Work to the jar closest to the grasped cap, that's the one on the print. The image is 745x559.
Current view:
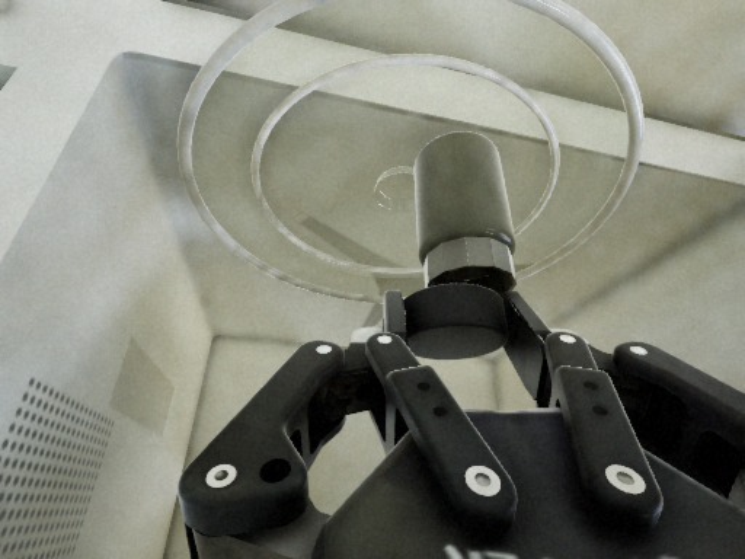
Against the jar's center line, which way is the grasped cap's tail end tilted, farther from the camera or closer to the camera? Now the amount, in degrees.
farther, 1°
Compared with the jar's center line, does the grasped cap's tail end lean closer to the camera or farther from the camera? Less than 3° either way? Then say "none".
none
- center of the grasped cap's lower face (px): (449, 305)
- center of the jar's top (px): (470, 288)
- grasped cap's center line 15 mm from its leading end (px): (452, 339)
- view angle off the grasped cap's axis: 65°
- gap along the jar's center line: 6 mm
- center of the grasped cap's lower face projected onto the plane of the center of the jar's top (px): (448, 292)
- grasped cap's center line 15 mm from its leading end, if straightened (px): (452, 339)
